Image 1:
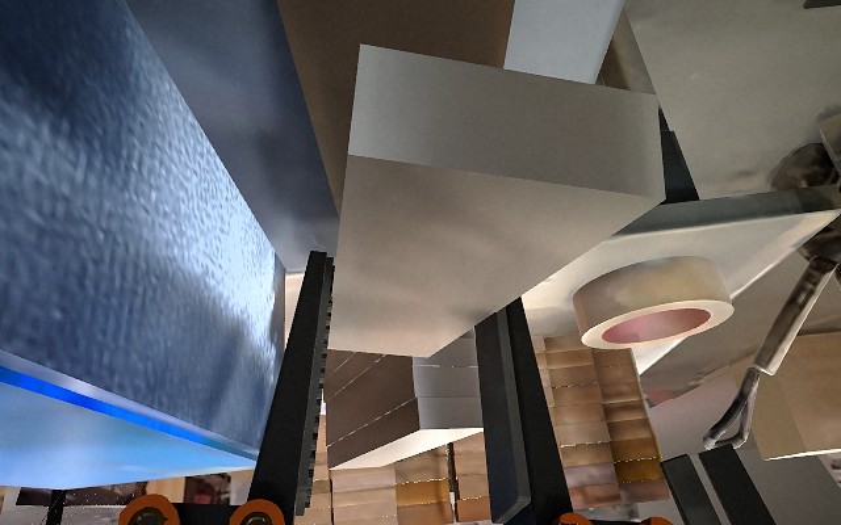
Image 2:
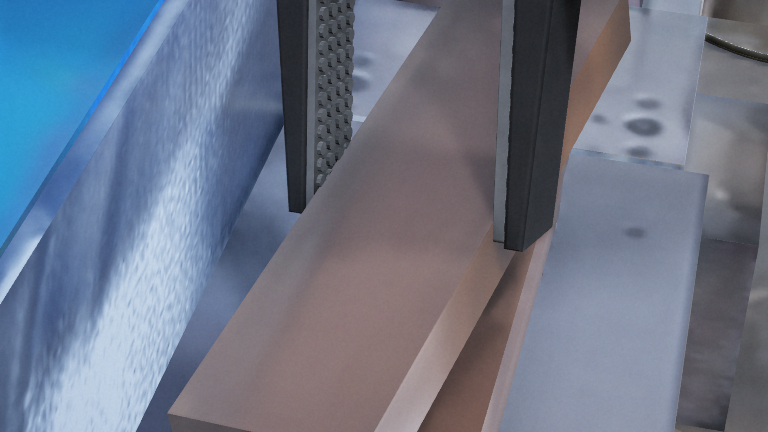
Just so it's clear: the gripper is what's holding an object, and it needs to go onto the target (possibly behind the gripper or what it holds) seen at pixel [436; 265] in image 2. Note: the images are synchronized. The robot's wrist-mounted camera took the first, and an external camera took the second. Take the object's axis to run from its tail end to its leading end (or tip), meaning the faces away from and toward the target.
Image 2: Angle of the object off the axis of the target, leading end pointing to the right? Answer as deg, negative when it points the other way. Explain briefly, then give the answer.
Leading end at (430, 233)
10 mm back along its center line: (425, 201)
If it were straight, that would be at (432, 198)
The difference has a component of 7.4 px to the left
At about 4.2 px/mm, that's 7.4 / 4.2 = 1.8 mm
Its tail end leans asin(1.8 / 10) = 10° that way, so its leading end points to the right
Final answer: 10
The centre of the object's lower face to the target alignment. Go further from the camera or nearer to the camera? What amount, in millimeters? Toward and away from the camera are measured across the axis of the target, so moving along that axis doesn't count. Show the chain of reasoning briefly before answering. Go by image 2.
Image 2: leading end at (430, 233), target at (436, 265)
Image 1: leading end at (413, 254), target at (408, 182)
Let g be the gap along the axis, d the offset away from image 2's camera, and s the offset to the right in image 2
s ≈ -2.2 mm
In image 2 it looks 7.7 mm out along the axis: 0.82 g + 0.57 d = 7.7
In image 1 it looks 21.3 mm out along the axis: 0.83 g - 0.55 d - 0.07 s = 21.3
Solving: g = 17.6 mm, d = -11.8 mm
Final answer: further, 11.8 mm
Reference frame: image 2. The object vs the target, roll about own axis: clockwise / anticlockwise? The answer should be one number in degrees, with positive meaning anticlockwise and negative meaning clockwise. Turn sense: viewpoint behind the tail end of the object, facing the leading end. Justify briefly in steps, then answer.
Across its leading end, its midline runs from (345, 218) to (517, 248)
Matched to the target, that would run from (340, 229) to (522, 236)
So it's rolled about 11° clockwise
Final answer: -11
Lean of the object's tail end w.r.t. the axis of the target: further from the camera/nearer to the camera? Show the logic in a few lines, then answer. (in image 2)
Leading end at (430, 233)
10 mm back along its center line: (425, 201)
If it were straight, that would be at (432, 198)
The difference has a component of 2.4 px nearer to the camera
At about 2.3 px/mm, that's 2.4 / 2.3 = 1.0 mm
Its tail end leans asin(1.0 / 10) = 6° that way, so its leading end points further from the camera
Final answer: nearer
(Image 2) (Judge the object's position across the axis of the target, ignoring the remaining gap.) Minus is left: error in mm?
-2.2 mm
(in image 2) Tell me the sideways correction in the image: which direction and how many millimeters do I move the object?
Right, 2.2 mm
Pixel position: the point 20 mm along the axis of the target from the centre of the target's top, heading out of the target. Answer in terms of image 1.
(414, 243)
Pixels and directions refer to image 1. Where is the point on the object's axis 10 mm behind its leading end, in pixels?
(411, 287)
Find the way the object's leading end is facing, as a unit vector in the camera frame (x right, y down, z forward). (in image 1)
[0.06, -0.95, 0.31]
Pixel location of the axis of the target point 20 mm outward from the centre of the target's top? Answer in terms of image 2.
(441, 199)
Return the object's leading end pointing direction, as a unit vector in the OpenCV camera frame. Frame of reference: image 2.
[0.13, 0.77, 0.62]
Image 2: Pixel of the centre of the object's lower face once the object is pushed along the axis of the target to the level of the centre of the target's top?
(425, 292)
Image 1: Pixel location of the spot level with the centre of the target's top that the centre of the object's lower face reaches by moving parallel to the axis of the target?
(408, 204)
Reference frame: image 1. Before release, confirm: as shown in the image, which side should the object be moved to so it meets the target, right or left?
Right
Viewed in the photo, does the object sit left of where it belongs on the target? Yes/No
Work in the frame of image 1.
Yes
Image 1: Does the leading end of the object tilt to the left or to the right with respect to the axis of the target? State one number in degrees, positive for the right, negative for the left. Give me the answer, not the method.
9
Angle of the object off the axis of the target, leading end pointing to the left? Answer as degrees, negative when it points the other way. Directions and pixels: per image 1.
-9
